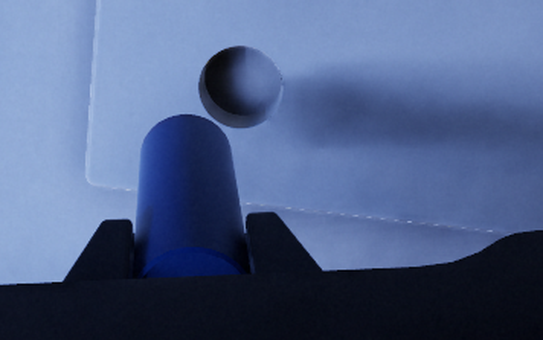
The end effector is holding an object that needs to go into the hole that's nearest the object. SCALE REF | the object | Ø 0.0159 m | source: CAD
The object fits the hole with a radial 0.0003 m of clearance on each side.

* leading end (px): (185,156)
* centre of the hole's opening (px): (240,87)
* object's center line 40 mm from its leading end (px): (191,269)
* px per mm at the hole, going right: 5.0
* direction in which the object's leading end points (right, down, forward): [0.03, -0.33, 0.94]
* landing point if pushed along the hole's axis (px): (201,120)
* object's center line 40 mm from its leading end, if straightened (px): (156,224)
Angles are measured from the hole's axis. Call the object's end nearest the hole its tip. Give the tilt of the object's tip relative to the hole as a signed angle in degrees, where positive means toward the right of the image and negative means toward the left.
-7°
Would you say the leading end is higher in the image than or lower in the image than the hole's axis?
lower
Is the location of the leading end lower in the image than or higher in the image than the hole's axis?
lower
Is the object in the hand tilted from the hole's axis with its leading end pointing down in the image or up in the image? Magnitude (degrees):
up, 9°
